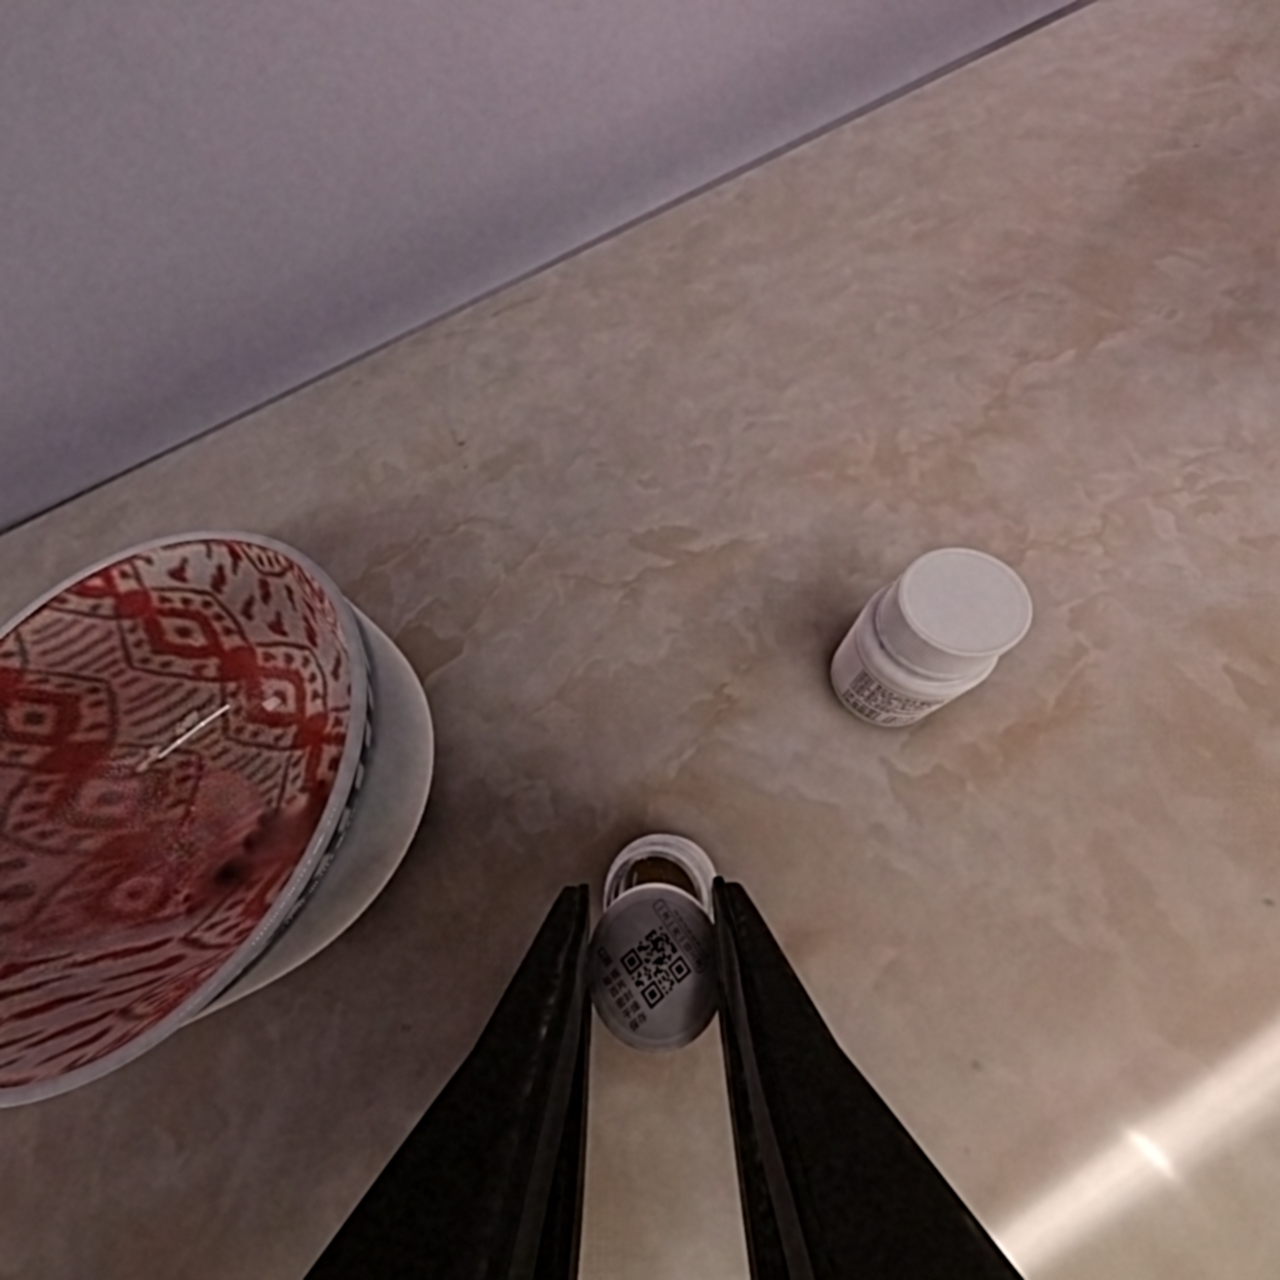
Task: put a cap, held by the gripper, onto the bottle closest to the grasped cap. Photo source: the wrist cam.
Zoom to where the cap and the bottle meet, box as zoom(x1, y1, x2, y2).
zoom(490, 780, 880, 1170)
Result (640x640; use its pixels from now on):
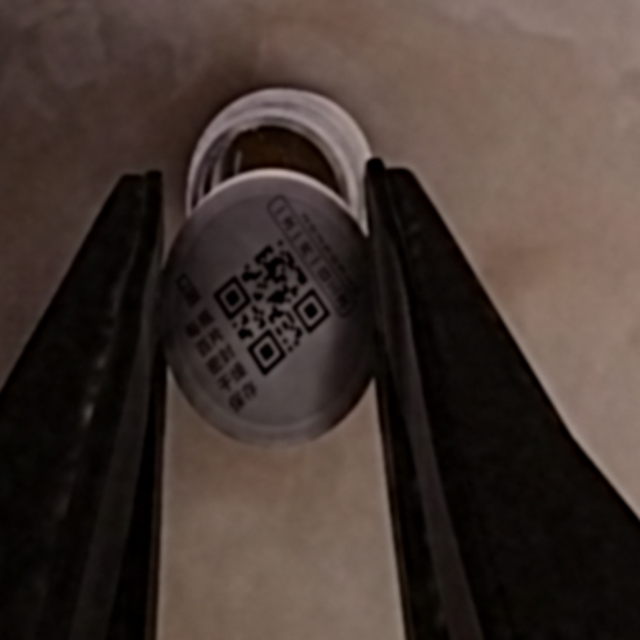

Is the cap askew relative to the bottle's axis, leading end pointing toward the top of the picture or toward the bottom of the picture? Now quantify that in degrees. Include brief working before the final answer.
Leading end at (273, 289)
10 mm back along its center line: (271, 302)
If it were straight, that would be at (263, 308)
The difference has a component of 6.7 px toward the top of the picture
At about 10.63 px/mm, that's 6.7 / 10.63 = 0.6 mm
Its back end leans asin(0.6 / 10) = 3° that way, so its leading end points toward the bottom of the picture
Answer: Down, 3°

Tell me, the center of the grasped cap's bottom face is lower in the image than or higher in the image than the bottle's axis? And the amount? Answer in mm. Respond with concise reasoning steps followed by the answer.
Leading end at (273, 289), bottle at (269, 204)
Gap along the axis ≈ 6.9 mm
Pushed straight on, it lands at (278, 277)
Its miss has a component of 73.0 px toward the bottom of the picture
Scale that way ≈ 8.68 px/mm
Offset = 73.0 / 8.68 = 8.4 mm
Answer: Lower, 8.4 mm

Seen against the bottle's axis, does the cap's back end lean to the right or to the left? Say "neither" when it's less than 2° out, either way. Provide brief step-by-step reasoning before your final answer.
Leading end at (273, 289)
10 mm back along its center line: (271, 302)
If it were straight, that would be at (263, 308)
The difference has a component of 8.3 px to the right
At about 8.96 px/mm, that's 8.3 / 8.96 = 0.9 mm
Its back end leans asin(0.9 / 10) = 5° that way, so its leading end points to the left
Answer: Right
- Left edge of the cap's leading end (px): (166, 287)
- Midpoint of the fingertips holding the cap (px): (268, 214)
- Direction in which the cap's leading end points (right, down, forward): [0.04, 0.44, 0.90]
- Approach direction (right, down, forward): [0.14, 0.38, 0.91]
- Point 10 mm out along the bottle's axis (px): (260, 214)
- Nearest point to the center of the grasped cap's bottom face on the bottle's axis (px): (263, 211)
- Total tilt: 6°
